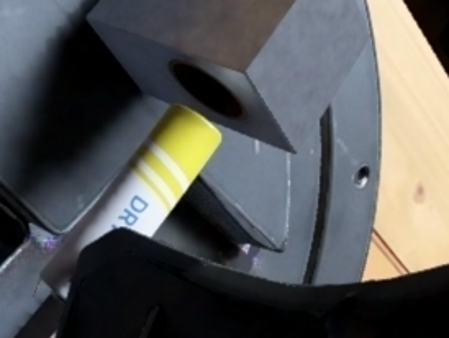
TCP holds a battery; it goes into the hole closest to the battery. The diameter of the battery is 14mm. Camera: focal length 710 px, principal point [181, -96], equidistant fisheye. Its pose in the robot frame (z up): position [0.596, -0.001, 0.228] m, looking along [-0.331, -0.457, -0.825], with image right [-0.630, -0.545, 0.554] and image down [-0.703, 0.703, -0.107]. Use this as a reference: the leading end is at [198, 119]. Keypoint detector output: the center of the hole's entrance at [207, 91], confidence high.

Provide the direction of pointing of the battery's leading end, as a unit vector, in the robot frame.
[-0.02, -1.00, 0.04]
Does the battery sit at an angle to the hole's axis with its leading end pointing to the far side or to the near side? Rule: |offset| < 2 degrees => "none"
Near side
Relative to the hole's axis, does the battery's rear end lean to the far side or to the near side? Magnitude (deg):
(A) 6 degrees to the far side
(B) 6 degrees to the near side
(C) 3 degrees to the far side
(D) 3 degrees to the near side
C
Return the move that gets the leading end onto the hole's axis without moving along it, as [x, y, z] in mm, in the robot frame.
[0.3, 0.0, -3.8]
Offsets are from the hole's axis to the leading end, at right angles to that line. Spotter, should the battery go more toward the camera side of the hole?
No
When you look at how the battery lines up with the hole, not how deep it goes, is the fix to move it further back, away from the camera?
Yes
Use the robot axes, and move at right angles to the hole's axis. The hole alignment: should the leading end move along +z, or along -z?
-z
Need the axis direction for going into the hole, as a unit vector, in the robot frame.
[-0.06, -1.00, 0.00]
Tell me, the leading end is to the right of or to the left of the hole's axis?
Right
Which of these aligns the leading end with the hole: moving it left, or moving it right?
Left
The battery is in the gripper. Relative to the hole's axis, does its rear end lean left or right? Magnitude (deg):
1 degree right
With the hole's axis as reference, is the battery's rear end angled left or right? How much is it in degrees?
1 degree right
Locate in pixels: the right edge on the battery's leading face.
[223, 137]
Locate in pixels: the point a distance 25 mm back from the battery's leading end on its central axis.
[131, 208]
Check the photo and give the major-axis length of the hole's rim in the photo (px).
84
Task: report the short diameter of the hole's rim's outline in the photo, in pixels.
26
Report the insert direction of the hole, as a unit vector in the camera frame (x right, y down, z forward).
[0.58, -0.66, 0.48]
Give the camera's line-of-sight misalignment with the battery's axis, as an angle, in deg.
77
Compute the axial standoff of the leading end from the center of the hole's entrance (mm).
7.8
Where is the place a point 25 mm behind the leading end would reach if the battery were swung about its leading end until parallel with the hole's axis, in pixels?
[130, 207]
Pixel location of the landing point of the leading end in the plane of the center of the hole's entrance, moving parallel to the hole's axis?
[217, 93]
